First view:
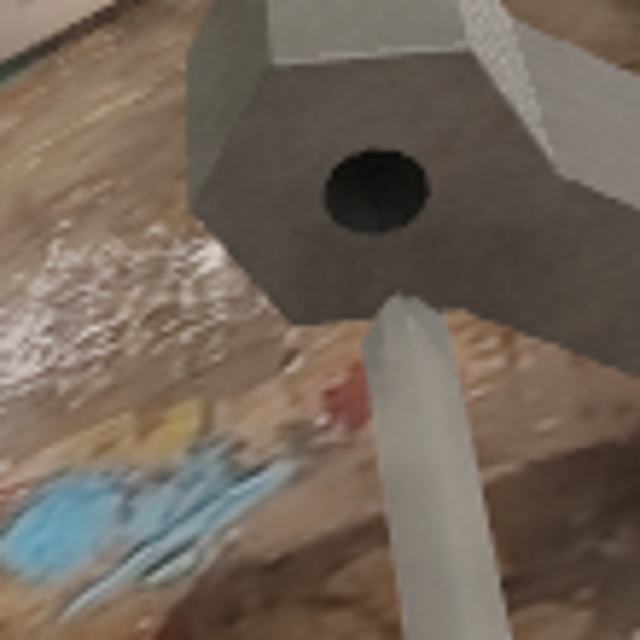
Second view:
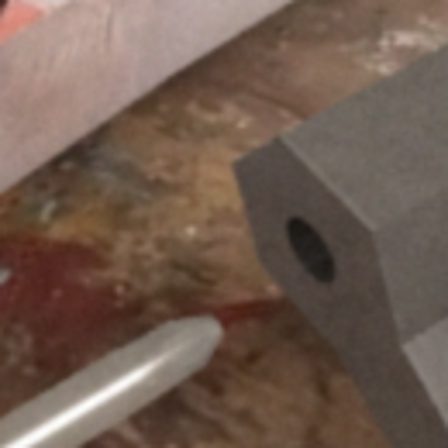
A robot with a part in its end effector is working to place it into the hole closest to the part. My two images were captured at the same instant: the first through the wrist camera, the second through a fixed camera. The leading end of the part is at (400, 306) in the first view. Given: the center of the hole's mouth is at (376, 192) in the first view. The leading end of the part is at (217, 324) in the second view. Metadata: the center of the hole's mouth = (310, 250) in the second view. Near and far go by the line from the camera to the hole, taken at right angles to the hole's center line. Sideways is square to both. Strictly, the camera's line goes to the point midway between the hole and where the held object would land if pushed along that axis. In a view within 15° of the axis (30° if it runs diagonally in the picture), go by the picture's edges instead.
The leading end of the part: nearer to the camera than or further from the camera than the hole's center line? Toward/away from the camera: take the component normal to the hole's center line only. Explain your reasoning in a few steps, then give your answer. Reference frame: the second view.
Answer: The second view: leading end at (217, 324), hole at (310, 250)
The first view: leading end at (400, 306), hole at (376, 192)
Let g be the gap along the axis, d the offset away from the second view's camera, and s the offset downward in the second view
s ≈ 1.6 mm
In the second view it looks 11.7 mm out along the axis: 0.91 g + 0.43 d = 11.7
In the first view it looks 8.3 mm out along the axis: 0.51 g + 0.75 d + 0.43 s = 8.3
Solving: g = 11.9 mm, d = 2.1 mm
So: further

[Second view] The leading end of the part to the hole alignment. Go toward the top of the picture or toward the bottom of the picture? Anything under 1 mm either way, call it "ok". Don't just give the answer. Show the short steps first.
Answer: Leading end at (217, 324), hole at (310, 250)
Gap along the axis ≈ 11.9 mm
Pushed straight in, it lands at (311, 268)
Its miss has a component of 15.7 px toward the bottom of the picture
Scale that way ≈ 10.12 px/mm
Offset = 15.7 / 10.12 = 1.6 mm
So: up

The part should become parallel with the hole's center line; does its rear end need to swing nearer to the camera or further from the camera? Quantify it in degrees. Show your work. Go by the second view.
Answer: If it were straight, the part would be seen about 71° from end-on
It's seen about 71° from end-on
Its rear end leans 71 - 71 = 0°
So: 0°
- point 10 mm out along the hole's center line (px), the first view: (387, 262)
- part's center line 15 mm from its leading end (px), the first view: (421, 434)
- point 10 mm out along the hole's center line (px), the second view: (231, 297)
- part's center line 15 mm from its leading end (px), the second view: (90, 401)
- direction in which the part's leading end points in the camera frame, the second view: [0.85, -0.42, 0.31]
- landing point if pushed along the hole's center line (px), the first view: (385, 220)
